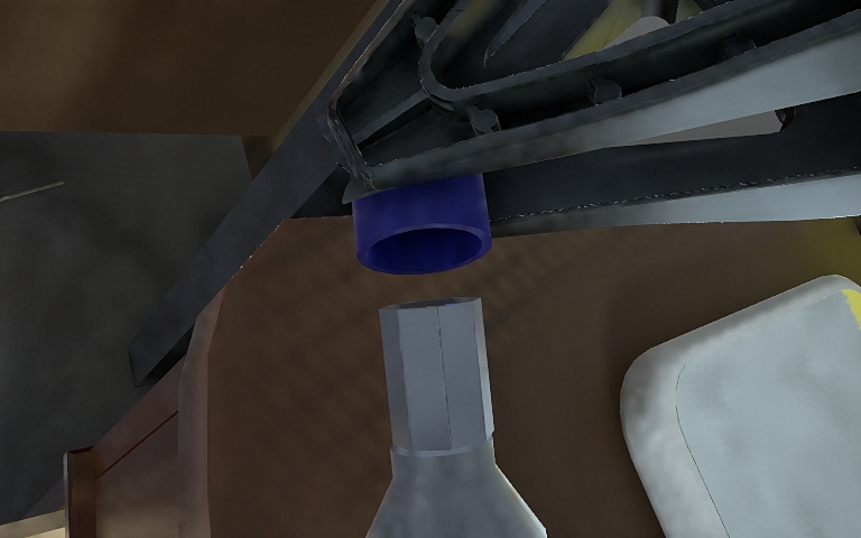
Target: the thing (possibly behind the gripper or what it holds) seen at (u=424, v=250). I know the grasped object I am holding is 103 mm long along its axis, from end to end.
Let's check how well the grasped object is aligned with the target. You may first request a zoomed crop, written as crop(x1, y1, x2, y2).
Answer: crop(130, 28, 640, 538)
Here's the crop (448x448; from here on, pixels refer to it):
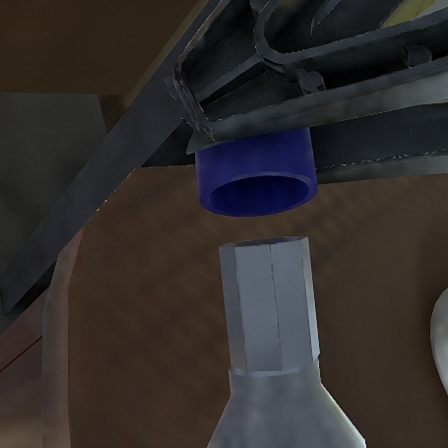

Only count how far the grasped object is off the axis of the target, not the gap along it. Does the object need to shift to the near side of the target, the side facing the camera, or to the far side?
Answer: near

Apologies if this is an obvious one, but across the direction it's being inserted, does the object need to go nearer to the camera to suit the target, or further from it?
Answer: nearer

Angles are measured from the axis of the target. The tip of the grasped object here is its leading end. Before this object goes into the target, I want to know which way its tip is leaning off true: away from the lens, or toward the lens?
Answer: Toward the lens

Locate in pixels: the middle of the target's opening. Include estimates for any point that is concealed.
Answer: (258, 195)

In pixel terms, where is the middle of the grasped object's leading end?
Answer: (263, 241)

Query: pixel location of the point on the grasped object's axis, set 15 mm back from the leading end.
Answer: (273, 338)

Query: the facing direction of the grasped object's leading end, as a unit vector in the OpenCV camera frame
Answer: [-0.11, -0.99, -0.04]

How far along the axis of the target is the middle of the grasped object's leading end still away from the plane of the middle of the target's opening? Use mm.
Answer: 5.8 mm

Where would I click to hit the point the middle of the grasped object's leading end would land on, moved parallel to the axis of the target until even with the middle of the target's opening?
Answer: (259, 206)

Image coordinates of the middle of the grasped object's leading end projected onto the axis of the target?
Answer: (262, 232)

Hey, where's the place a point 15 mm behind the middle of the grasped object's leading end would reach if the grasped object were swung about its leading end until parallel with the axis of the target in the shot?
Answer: (273, 339)
